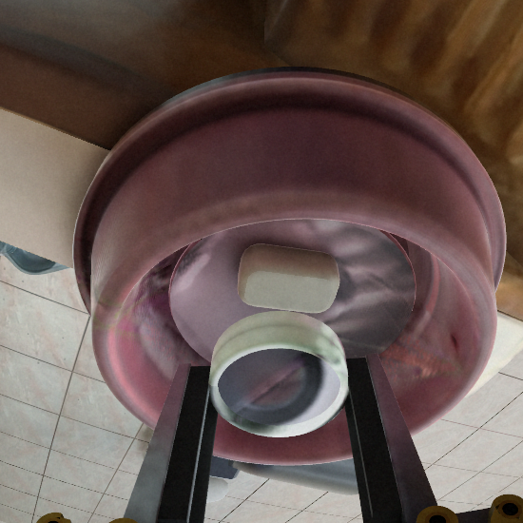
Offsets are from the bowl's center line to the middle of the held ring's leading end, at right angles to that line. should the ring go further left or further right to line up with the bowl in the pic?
further right
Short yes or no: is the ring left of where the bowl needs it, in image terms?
Yes
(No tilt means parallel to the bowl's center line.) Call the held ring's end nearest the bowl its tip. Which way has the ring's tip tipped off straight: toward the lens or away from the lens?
Away from the lens, by 7°.
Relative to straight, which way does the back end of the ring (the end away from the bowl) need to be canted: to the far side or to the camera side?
Far side
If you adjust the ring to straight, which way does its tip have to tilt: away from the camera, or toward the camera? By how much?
Toward the camera, 7 degrees
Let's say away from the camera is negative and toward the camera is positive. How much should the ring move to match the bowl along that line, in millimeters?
-19 mm
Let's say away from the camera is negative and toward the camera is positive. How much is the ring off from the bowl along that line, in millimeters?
+19 mm
